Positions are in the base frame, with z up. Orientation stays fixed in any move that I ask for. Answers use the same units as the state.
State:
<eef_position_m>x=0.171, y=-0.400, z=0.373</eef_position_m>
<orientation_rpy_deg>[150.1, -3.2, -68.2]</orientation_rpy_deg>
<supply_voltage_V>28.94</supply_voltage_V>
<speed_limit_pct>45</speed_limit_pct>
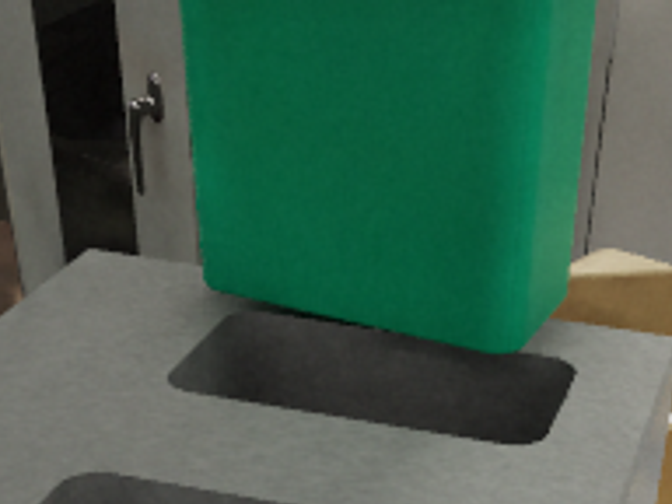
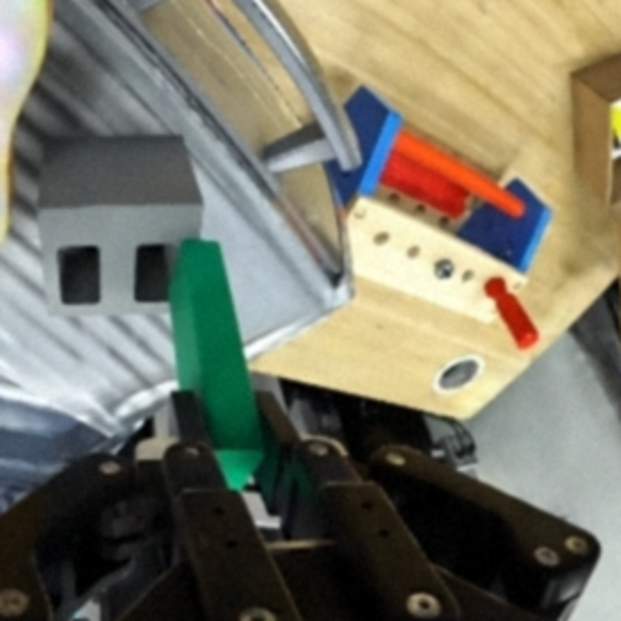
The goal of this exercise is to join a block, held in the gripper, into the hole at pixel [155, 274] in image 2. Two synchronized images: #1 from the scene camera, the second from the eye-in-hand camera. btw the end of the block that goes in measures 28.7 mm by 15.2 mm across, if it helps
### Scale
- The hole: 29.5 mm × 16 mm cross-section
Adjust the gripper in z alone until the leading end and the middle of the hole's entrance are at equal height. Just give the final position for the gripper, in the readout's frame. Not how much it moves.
x=0.171, y=-0.400, z=0.372

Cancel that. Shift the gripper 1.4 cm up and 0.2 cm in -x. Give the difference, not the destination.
x=-0.002, y=0.000, z=0.014
